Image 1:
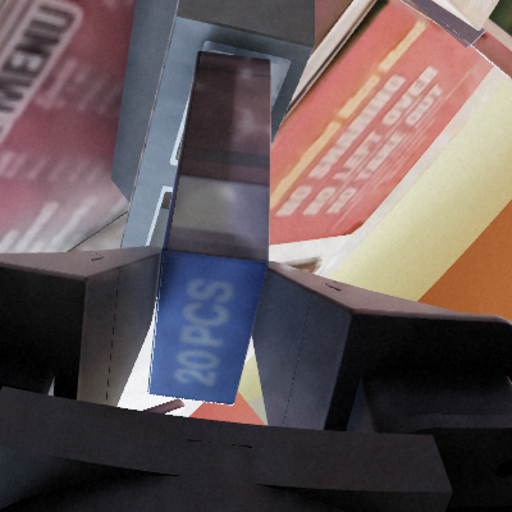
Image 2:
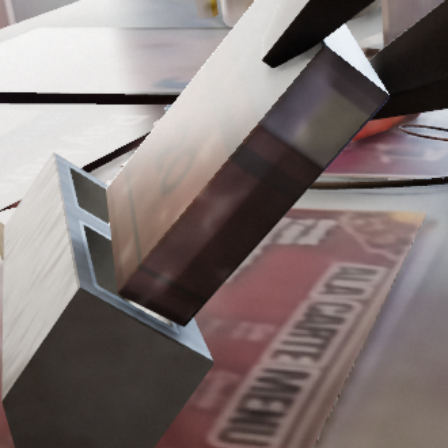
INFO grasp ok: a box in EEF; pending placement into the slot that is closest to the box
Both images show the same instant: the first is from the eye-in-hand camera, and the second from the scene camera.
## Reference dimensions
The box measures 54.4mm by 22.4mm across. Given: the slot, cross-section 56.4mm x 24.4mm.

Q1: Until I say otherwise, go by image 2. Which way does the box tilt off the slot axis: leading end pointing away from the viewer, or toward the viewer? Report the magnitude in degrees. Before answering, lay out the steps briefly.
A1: If it were straight, the box would be seen about 78° from end-on
It's seen about 65° from end-on
Its back end leans 78 - 65 = 13° toward the viewer, so its leading end points away from the viewer
Final answer: Away, 13°
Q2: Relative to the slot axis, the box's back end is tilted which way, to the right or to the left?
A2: Right
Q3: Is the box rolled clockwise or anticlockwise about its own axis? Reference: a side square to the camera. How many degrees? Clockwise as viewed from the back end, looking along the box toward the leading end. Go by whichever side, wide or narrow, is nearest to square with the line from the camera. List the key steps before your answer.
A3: Across its leading end, its midline runs from (110, 237) to (174, 271)
Square to the camera, that would run from (112, 229) to (173, 279)
So it's rolled about 25° anticlockwise
Final answer: Anticlockwise, 25°
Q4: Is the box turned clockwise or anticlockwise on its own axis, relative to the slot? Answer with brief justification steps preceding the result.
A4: Across its leading end, its midline runs from (110, 237) to (174, 271)
Matched to the slot, that would run from (110, 234) to (174, 274)
So it's rolled about 7° anticlockwise
Final answer: Anticlockwise
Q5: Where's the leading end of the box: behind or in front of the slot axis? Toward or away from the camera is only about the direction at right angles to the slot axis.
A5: In front
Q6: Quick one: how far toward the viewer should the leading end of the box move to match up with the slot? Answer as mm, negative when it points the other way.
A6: -3.0
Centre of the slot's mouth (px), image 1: (225, 116)
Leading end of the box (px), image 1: (223, 128)
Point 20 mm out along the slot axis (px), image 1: (219, 164)
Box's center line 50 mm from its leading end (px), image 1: (213, 235)
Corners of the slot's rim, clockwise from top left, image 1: (207, 48), (285, 66), (240, 174), (174, 159)
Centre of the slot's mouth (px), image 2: (125, 272)
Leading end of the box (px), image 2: (143, 254)
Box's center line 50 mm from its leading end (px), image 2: (249, 127)
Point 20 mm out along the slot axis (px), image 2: (163, 217)
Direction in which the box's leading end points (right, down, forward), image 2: [-0.65, 0.67, 0.35]
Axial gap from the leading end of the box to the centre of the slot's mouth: 8.0 mm
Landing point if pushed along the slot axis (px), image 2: (128, 277)
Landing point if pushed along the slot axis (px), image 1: (226, 110)
